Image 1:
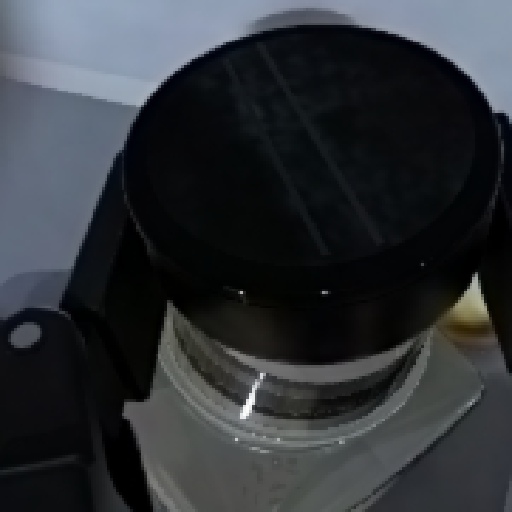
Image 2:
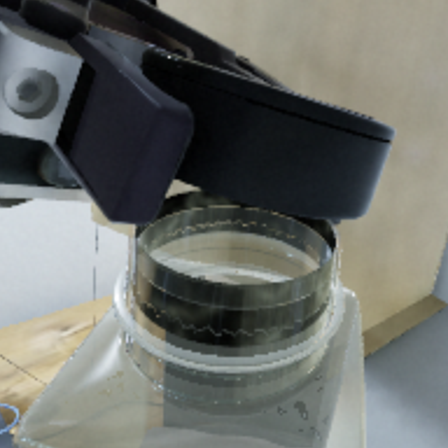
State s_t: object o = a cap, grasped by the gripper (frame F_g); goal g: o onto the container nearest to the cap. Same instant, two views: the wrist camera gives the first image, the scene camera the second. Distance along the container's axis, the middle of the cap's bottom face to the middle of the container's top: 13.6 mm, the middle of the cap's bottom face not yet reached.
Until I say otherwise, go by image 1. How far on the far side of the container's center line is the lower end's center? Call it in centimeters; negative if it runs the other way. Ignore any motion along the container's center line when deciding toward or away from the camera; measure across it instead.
0.0

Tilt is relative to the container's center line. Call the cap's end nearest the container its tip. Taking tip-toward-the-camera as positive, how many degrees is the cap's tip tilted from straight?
-4 degrees

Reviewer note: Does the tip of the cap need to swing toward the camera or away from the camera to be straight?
The tip needs to swing 4° toward the camera.

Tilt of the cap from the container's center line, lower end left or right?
Right

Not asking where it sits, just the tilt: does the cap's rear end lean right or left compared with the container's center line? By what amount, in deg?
14° left
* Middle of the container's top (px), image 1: [309, 266]
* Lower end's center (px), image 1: [316, 215]
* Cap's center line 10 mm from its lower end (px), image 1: [313, 174]
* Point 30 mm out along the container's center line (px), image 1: [347, 149]
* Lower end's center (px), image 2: [251, 173]
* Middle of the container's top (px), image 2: [239, 227]
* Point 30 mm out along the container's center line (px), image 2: [251, 100]
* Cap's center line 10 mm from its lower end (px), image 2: [263, 130]
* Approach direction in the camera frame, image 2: [-0.14, 0.91, 0.38]
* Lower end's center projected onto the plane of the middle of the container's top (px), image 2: [245, 226]
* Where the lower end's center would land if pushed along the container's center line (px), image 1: [302, 262]

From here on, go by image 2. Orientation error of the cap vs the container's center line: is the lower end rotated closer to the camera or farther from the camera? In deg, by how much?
10° closer

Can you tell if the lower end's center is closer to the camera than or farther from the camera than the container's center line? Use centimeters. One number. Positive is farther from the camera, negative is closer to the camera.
0.0
